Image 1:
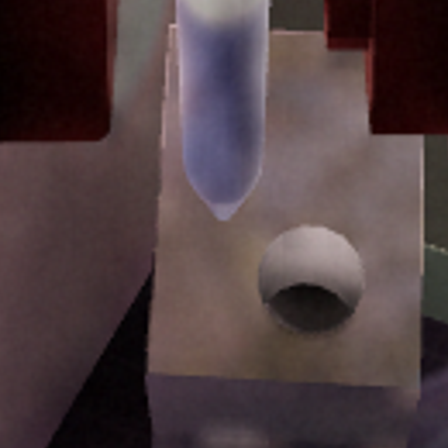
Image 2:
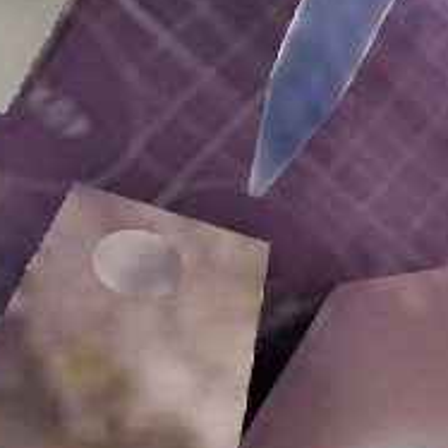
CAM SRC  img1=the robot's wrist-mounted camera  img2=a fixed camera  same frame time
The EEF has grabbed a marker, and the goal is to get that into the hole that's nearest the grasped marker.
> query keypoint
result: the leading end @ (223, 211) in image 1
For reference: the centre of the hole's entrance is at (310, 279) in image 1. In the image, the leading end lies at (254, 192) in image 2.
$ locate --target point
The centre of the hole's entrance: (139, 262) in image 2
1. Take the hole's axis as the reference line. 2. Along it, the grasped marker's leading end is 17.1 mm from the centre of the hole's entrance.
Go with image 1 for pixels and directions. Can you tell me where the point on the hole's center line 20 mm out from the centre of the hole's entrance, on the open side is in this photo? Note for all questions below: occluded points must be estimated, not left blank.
(315, 221)

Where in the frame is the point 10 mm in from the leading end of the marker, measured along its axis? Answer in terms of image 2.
(288, 122)

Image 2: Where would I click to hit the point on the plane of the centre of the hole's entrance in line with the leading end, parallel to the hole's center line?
(207, 290)

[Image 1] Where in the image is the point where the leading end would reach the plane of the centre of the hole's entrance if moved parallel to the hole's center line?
(224, 261)

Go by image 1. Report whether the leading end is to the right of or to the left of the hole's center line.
left

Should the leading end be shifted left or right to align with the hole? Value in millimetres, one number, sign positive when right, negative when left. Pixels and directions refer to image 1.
8.3

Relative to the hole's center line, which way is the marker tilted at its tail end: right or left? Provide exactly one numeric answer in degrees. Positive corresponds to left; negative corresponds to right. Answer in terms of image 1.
0

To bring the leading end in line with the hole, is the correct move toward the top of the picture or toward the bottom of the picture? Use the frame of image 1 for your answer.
down

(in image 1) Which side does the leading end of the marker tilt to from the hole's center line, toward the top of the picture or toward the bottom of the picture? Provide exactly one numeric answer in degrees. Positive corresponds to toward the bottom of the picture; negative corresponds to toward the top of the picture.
1

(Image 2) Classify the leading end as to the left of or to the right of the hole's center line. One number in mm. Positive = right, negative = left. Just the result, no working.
8.5

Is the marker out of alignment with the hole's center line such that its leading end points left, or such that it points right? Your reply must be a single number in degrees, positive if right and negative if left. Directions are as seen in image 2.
0
